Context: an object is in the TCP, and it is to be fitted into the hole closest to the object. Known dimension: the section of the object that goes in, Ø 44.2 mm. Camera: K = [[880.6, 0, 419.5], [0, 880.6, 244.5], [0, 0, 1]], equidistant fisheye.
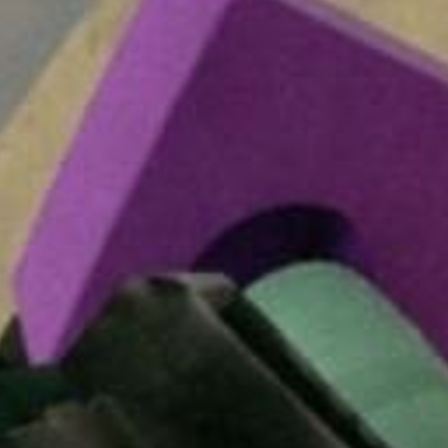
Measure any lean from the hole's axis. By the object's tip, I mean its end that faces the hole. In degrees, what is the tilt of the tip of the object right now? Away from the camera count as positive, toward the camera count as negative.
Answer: -8°
